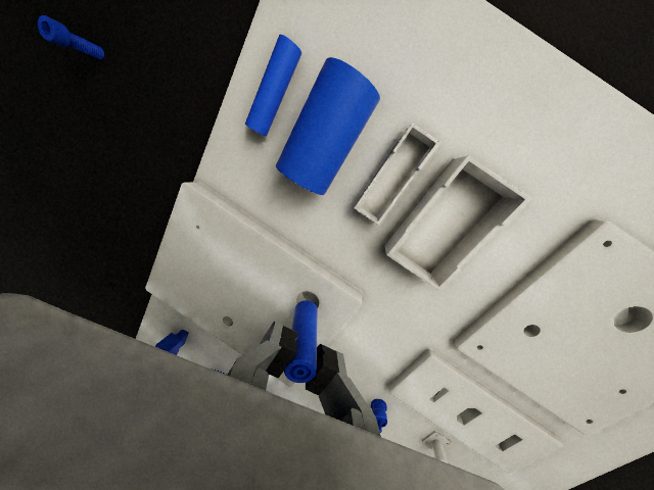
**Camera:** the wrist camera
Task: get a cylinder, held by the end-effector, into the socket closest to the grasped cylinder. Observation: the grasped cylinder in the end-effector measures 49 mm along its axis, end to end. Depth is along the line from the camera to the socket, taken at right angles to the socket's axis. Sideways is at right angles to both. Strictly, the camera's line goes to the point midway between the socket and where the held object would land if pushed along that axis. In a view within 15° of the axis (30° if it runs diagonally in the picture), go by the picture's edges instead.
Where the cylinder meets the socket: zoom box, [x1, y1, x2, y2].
[220, 280, 350, 410]
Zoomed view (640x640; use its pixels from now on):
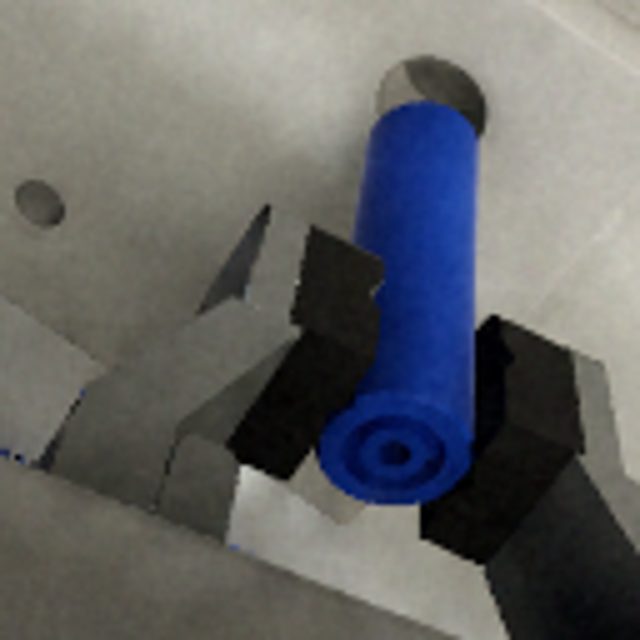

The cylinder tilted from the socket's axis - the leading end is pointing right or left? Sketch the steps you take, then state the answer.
Leading end at [423, 146]
30 mm back along its center line: [407, 307]
If it were straight, that would be at [352, 288]
The difference has a component of 58.0 px right
At about 8.49 px/mm, that's 58.0 / 8.49 = 6.8 mm
Its rear end leans asin(6.8 / 30) = 13° that way, so its leading end points left
=> Left

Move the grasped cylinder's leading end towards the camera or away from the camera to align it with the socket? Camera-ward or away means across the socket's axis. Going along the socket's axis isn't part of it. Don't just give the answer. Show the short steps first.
Leading end at [423, 146], socket at [431, 108]
Gap along the axis ≈ 4.8 mm
Pushed straight in, it lands at [432, 128]
Its miss has a component of 16.9 px away from the camera
Scale that way ≈ 5.72 px/mm
Offset = 16.9 / 5.72 = 3.0 mm
=> Towards

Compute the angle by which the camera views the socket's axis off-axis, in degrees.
35 degrees

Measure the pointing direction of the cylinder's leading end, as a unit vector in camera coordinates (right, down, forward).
[-0.03, -0.36, 0.93]

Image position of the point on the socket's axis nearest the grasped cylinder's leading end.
[421, 126]
